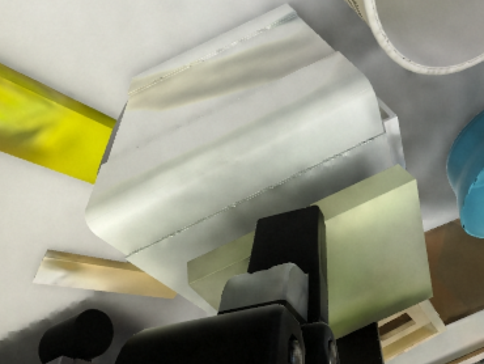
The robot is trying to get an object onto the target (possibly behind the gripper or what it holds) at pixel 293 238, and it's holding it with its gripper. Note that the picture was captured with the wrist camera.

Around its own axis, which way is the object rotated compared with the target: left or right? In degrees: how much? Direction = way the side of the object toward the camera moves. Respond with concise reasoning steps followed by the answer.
Across its leading end, its midline runs from (235, 313) to (414, 230)
Matched to the target, that would run from (235, 313) to (414, 230)
So it's rolled about 0°
Answer: 0°
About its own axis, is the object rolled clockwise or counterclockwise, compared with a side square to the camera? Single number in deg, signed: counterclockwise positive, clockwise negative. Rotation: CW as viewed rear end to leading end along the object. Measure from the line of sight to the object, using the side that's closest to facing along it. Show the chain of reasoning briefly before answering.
Across its leading end, its midline runs from (235, 313) to (414, 230)
Square to the camera, that would run from (229, 306) to (415, 239)
So it's rolled about 8° counterclockwise
Answer: 8
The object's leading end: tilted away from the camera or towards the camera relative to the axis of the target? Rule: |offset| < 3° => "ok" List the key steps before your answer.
Leading end at (324, 272)
10 mm back along its center line: (331, 293)
If it were straight, that would be at (332, 293)
The difference has a component of 1.0 px towards the camera
At about 1.26 px/mm, that's 1.0 / 1.26 = 0.8 mm
Its rear end leans asin(0.8 / 10) = 5° that way, so its leading end points away from the camera
Answer: away
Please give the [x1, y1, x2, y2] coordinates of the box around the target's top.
[114, 117, 418, 322]
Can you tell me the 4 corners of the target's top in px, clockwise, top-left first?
(114, 253), (399, 117), (418, 229), (221, 322)
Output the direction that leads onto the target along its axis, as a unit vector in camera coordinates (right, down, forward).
[-0.29, -0.62, 0.72]
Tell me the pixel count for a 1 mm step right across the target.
2.2
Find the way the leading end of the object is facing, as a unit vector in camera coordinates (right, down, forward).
[-0.25, -0.58, 0.78]
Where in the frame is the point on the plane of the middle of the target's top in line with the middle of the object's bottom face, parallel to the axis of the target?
(309, 231)
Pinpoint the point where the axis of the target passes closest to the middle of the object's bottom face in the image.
(307, 280)
